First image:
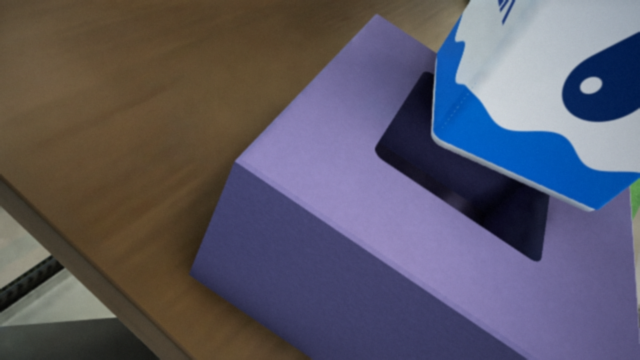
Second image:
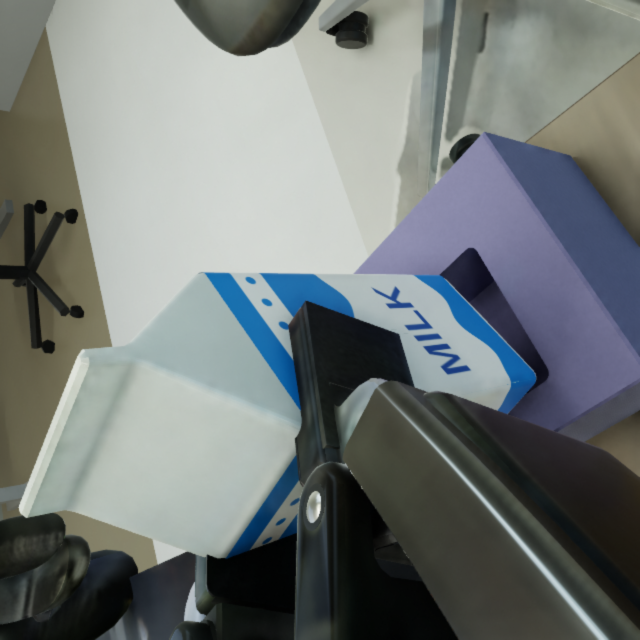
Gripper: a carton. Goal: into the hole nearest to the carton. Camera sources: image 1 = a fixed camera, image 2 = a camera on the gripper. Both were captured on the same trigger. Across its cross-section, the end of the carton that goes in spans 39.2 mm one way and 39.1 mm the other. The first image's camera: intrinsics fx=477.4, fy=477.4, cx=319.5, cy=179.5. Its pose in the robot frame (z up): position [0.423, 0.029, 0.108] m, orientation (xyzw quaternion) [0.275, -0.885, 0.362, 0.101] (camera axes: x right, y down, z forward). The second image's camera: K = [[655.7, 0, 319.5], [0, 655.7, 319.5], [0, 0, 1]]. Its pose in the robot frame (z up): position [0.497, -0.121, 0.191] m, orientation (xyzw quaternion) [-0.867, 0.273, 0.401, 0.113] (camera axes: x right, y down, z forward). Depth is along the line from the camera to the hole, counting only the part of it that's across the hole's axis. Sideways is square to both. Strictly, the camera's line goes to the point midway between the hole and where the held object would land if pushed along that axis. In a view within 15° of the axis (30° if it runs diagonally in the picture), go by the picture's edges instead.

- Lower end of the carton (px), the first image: [501, 130]
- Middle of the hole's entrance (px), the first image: [474, 153]
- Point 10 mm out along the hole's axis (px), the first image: [502, 125]
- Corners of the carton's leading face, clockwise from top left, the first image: [432, 57], [556, 117], [585, 218], [427, 146]
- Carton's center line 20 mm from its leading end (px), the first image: [561, 60]
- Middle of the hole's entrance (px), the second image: [457, 350]
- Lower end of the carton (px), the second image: [450, 373]
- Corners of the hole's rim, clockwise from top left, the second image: [381, 329], [472, 243], [554, 376], [443, 451]
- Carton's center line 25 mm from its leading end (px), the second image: [390, 384]
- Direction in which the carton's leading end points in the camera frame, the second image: [0.71, -0.04, 0.70]
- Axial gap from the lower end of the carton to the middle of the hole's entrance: 5.5 mm
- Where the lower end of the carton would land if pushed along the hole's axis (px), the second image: [462, 372]
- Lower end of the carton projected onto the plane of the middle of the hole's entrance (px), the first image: [486, 145]
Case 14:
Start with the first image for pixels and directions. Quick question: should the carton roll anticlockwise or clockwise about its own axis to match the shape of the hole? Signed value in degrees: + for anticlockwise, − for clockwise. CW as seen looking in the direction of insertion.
-13
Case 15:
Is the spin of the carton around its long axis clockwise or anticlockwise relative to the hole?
Anticlockwise
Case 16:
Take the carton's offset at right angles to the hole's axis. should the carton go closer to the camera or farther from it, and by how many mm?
closer to the camera, 6.2 mm
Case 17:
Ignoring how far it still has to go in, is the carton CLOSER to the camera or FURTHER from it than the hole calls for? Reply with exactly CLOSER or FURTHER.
FURTHER
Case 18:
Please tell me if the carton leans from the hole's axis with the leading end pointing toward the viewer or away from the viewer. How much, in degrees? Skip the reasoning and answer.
Toward, 2°
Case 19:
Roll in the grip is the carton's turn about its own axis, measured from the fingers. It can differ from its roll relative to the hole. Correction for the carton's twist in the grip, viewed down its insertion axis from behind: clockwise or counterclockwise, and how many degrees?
Clockwise 4°
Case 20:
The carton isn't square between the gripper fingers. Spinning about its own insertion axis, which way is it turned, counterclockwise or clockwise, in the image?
counterclockwise
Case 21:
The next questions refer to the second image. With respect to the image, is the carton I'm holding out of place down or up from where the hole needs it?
down
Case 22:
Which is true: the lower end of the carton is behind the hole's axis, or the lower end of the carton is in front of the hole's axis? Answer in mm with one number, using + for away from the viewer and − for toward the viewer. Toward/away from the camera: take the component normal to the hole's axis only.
-0.9
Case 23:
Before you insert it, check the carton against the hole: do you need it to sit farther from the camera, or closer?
Farther
